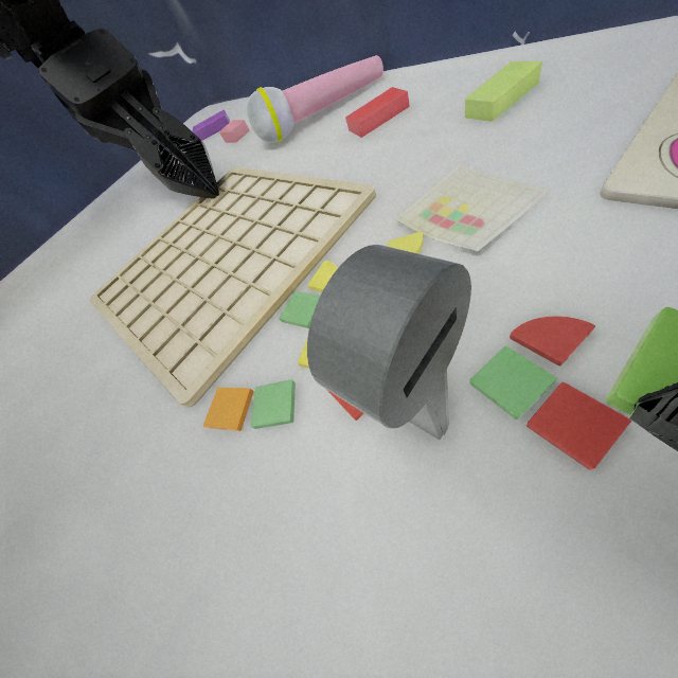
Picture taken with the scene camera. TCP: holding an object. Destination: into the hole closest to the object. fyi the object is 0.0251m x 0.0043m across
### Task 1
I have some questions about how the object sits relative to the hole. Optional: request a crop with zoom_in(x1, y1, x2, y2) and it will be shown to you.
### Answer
zoom_in(298, 70, 678, 450)
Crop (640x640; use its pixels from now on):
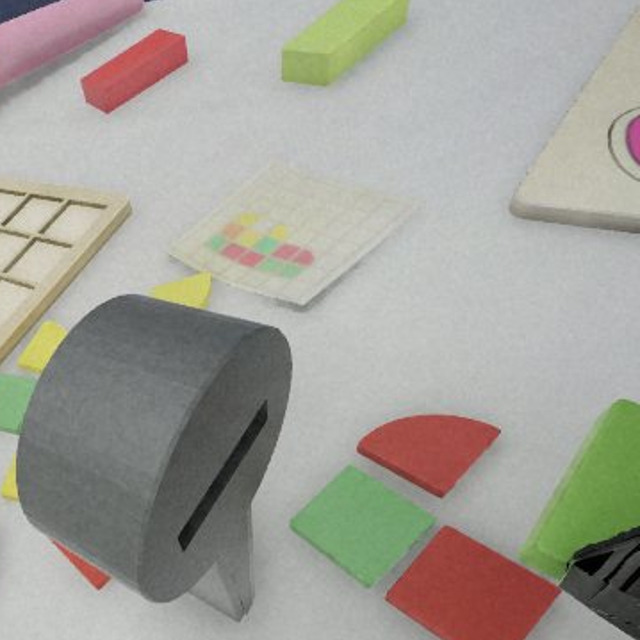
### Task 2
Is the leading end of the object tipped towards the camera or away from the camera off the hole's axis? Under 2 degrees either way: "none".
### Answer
towards
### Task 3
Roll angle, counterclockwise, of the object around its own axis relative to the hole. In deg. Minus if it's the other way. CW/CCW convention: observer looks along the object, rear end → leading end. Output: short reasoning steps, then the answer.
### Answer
Across its leading end, its midline runs from (523, 552) to (608, 405)
Matched to the hole, that would run from (520, 554) to (611, 402)
So it's rolled about 3° clockwise
=> -3
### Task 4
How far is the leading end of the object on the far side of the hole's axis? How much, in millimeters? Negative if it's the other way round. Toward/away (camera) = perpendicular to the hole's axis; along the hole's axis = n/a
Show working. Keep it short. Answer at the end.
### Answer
Leading end at (568, 475), hole at (225, 474)
Gap along the axis ≈ 36.1 mm
Pushed straight in, it lands at (278, 386)
Its miss has a component of 14.9 px away from the camera
Scale that way ≈ 1.89 px/mm
Offset = 14.9 / 1.89 = 7.9 mm
=> 7.9
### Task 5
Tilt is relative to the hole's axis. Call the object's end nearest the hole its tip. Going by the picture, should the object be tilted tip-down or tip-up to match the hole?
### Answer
tip-down
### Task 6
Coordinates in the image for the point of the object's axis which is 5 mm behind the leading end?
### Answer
(618, 497)
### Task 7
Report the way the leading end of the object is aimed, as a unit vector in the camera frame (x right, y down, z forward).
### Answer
[-0.72, -0.50, 0.48]
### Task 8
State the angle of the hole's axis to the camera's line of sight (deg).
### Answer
73 degrees
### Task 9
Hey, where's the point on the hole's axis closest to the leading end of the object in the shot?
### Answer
(516, 598)
